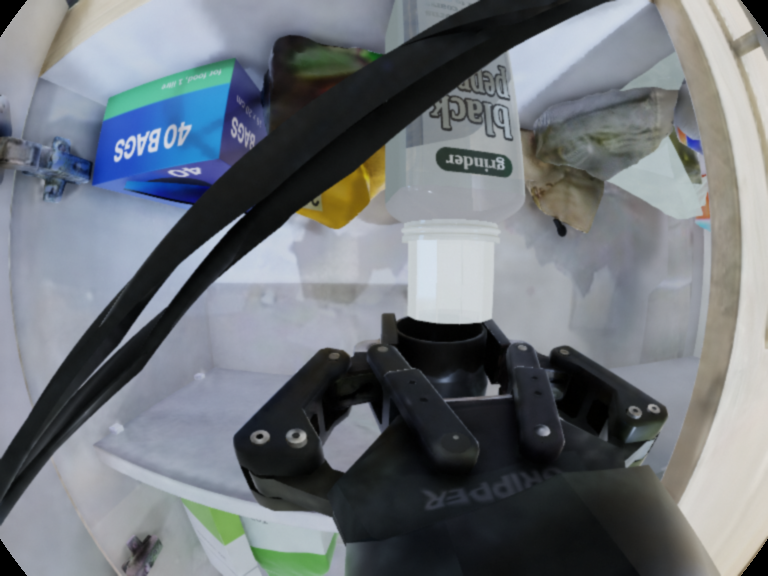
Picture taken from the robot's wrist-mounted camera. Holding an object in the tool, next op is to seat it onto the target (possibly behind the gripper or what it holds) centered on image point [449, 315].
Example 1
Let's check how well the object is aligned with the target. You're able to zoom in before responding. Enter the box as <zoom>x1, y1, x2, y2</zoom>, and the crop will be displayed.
<zoom>350, 240, 530, 420</zoom>
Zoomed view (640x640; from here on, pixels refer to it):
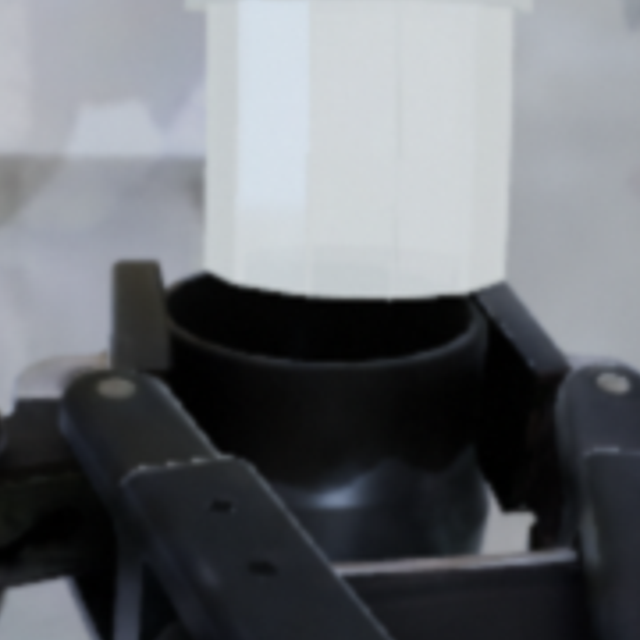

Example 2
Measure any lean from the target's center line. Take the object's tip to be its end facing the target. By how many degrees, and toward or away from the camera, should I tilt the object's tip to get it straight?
6 degrees, away from the camera.

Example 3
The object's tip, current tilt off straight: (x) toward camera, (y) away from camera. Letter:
x

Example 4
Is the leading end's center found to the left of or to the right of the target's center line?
left

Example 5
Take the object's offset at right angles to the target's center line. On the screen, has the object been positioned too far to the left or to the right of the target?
It has been positioned too far to the left.

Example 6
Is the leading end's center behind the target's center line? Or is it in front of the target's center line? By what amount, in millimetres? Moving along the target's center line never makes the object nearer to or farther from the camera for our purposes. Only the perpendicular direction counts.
Unclear from this view: probably between 6.0 mm in front and 6.0 mm behind. I'd look again from closer, or from another side.
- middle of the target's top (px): (355, 267)
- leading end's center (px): (319, 305)
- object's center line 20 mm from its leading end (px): (312, 435)
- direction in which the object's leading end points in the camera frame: [-0.01, -0.98, -0.21]
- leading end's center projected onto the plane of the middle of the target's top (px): (320, 266)
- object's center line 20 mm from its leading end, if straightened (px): (313, 441)
